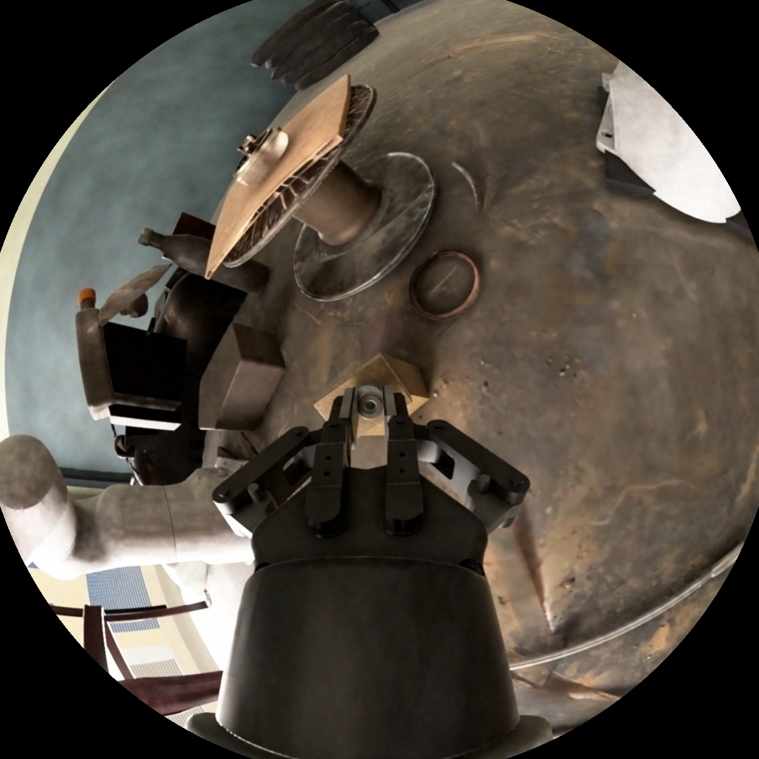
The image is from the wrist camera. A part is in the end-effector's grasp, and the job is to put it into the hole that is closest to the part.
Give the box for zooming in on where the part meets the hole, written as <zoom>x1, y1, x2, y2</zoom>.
<zoom>310, 350, 410, 450</zoom>
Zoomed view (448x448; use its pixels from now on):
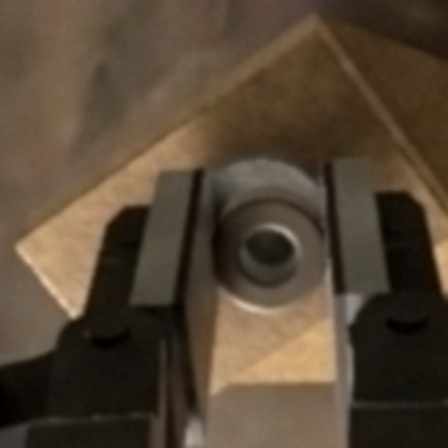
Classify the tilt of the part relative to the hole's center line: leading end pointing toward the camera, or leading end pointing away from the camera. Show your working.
If it were straight, the part would be seen about 20° from end-on
It's seen about 13° from end-on
Its tail end leans 20 - 13 = 7° toward the camera, so its leading end points away from the camera
So: away
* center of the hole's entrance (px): (261, 227)
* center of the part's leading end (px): (271, 240)
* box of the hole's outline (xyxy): [190, 159, 333, 293]
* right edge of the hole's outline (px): (332, 234)
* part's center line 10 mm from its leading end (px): (268, 255)
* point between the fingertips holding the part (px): (268, 245)
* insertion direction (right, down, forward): [0.00, -0.26, 0.96]
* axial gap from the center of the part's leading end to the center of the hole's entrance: 4.4 mm
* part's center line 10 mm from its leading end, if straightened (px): (269, 264)
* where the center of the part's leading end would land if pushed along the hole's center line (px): (271, 230)
